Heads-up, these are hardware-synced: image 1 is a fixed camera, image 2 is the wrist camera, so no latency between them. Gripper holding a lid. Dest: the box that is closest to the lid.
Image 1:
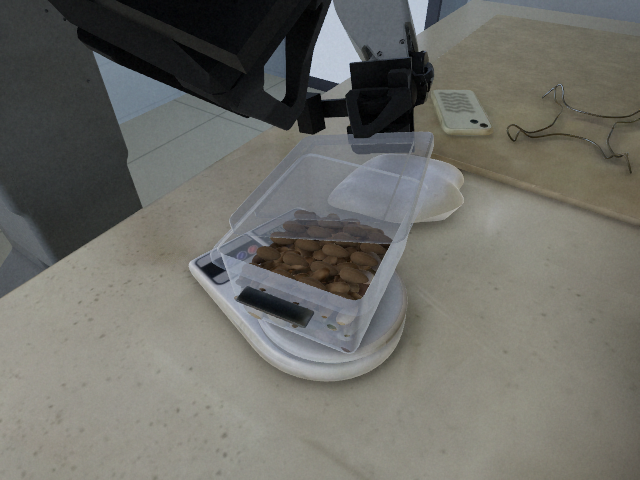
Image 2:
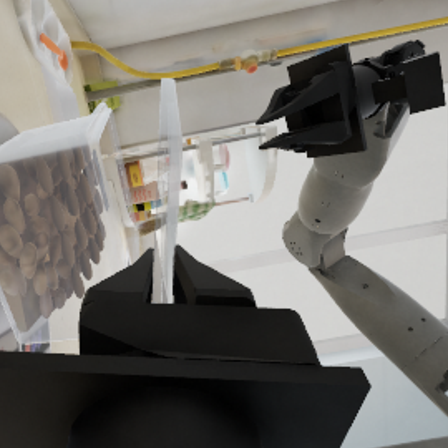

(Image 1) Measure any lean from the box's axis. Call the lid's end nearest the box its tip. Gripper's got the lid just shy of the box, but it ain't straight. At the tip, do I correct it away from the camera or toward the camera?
Away
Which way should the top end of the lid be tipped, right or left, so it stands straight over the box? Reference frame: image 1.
It should be tipped right.
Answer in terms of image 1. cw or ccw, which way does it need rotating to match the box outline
cw
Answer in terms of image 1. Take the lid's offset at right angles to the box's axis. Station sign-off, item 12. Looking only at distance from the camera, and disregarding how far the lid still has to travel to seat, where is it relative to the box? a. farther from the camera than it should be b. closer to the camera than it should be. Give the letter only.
a
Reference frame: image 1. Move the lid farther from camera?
No
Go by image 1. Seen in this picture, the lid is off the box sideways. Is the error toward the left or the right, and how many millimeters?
Toward the right, 12 mm
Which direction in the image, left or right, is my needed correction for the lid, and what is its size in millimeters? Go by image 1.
Left, 12 mm
